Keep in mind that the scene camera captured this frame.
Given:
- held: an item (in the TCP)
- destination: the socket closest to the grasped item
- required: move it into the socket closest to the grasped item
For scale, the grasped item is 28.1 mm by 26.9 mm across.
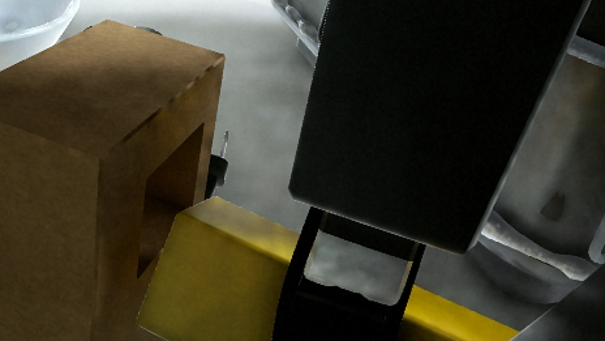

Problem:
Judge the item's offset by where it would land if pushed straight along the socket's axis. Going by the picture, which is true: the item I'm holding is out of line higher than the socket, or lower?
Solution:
lower
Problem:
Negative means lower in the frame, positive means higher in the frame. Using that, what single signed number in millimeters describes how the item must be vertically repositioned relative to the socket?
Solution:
+12.2 mm
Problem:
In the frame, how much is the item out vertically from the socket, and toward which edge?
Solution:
12.2 mm, toward the bottom edge
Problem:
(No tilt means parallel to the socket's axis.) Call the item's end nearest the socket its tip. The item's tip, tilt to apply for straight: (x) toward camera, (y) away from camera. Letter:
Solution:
y
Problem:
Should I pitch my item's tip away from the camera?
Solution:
Yes.
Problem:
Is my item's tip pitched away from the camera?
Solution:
No.
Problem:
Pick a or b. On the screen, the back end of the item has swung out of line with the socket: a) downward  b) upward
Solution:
a
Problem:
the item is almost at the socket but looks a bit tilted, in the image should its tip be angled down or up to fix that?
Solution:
its tip should be angled down.
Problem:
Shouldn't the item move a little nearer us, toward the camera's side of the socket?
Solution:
No
